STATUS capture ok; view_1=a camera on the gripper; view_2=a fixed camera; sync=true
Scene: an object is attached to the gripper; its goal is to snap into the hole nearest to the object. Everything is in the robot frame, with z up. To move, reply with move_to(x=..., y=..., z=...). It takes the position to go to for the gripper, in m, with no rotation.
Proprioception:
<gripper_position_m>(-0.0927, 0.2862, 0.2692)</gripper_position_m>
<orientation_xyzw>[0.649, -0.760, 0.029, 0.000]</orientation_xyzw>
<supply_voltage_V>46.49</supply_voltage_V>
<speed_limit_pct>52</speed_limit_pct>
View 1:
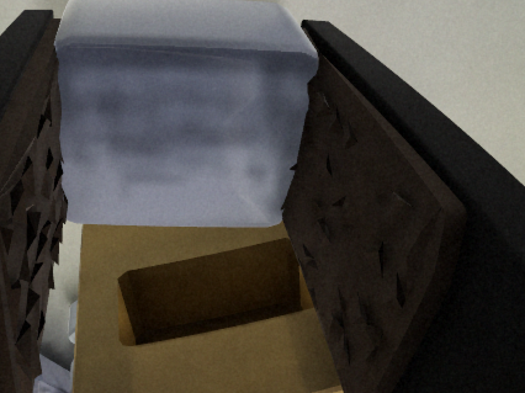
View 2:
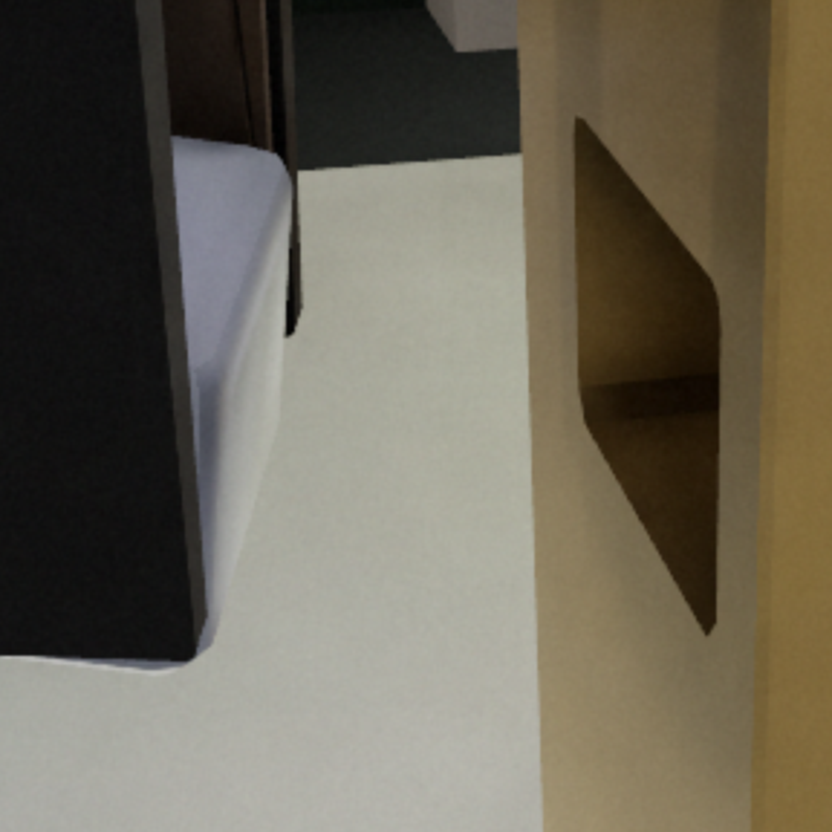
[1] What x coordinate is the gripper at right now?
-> -0.0927
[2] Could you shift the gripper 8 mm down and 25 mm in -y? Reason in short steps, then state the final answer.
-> Now at (-0.0927, 0.2862, 0.2692)
Move by (0.0000, -0.0250, -0.0080)
x: -0.0927 + 0.0000 = -0.0927
y: 0.2862 - 0.0250 = 0.2612
z: 0.2692 - 0.0080 = 0.2612
Final answer: move_to(x=-0.0927, y=0.2612, z=0.2612)
